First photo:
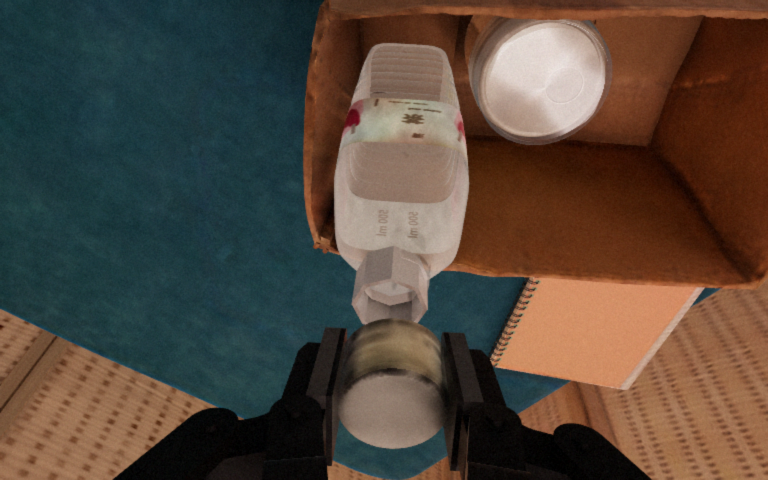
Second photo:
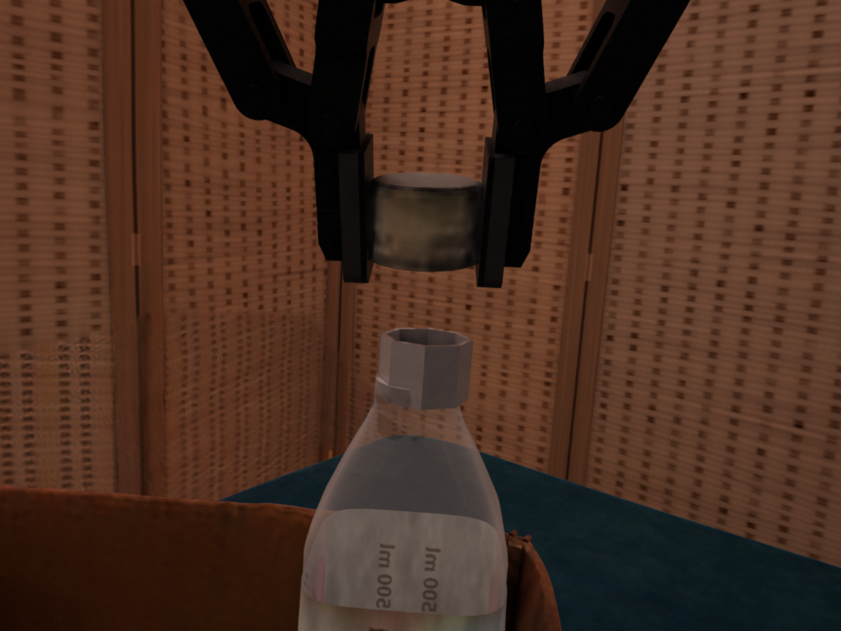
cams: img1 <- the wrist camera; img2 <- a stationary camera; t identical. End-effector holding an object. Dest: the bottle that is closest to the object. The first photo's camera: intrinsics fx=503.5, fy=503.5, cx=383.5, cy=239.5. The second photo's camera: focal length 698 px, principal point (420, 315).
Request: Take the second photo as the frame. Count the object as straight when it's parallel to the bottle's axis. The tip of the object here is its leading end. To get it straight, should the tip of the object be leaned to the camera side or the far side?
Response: Lean it 10° to the camera side.
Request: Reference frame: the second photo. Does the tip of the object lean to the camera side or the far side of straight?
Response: It leans to the far side, by 10°.
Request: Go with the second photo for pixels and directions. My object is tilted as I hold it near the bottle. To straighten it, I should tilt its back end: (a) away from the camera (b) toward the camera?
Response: a
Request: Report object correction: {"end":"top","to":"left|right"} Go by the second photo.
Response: {"end":"top","to":"right"}
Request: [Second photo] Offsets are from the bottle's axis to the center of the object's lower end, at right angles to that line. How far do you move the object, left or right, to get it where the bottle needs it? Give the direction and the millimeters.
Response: 2.1 mm right
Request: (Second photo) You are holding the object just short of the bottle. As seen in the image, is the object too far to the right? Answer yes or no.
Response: No
